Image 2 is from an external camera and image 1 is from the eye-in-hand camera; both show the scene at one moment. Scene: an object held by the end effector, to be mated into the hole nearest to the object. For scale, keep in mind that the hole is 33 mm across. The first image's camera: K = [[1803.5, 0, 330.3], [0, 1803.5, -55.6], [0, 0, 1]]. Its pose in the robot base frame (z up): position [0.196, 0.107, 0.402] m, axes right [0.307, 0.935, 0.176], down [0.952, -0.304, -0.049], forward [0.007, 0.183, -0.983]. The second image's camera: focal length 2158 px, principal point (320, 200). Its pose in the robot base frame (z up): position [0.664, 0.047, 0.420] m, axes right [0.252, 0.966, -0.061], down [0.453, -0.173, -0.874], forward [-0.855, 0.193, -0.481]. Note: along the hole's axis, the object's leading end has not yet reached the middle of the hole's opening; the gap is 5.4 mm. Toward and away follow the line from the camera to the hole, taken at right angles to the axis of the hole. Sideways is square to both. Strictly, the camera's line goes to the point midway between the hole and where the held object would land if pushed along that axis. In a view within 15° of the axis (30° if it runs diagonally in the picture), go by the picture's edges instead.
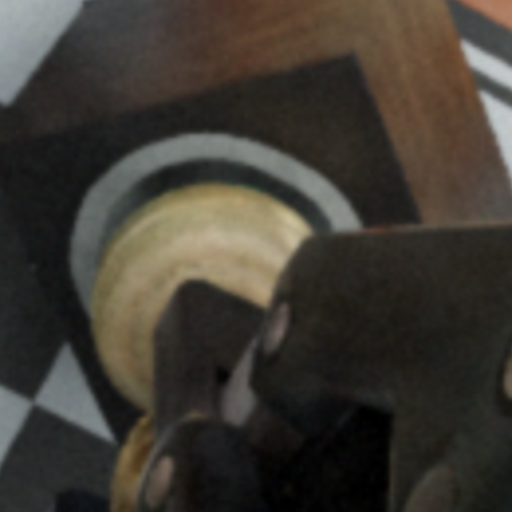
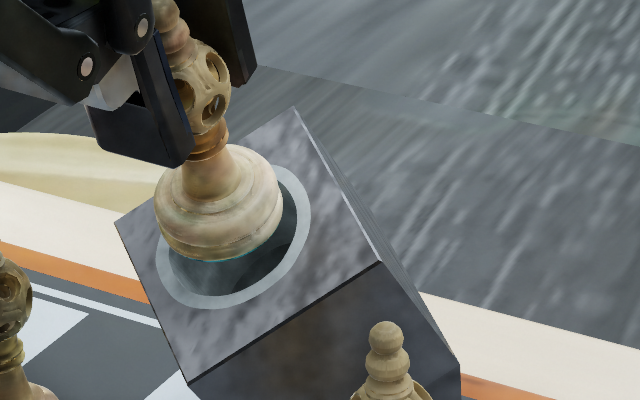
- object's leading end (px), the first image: (213, 286)
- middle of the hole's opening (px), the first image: (222, 273)
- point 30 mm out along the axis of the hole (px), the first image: (159, 418)
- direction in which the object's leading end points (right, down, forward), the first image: [-0.08, -0.28, 0.96]
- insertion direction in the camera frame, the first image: [0.18, -0.37, 0.91]
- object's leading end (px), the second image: (222, 216)
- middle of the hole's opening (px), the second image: (232, 234)
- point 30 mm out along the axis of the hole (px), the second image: (173, 164)
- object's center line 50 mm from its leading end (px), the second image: (175, 64)
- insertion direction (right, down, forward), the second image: [0.41, 0.53, 0.74]
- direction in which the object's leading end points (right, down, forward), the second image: [0.17, 0.66, 0.73]
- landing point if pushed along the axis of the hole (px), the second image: (233, 228)
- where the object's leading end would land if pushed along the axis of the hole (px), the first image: (223, 263)
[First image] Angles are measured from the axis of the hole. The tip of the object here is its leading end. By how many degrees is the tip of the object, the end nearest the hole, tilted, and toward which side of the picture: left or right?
11° to the left
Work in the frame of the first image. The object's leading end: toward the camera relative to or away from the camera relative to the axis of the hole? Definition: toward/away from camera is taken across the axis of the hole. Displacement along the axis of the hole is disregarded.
toward
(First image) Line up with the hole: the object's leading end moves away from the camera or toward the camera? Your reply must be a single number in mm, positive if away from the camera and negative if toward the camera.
+1.5
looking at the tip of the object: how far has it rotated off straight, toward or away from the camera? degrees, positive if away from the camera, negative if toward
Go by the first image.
+11°
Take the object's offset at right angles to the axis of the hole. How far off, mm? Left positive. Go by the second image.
-1.0 mm
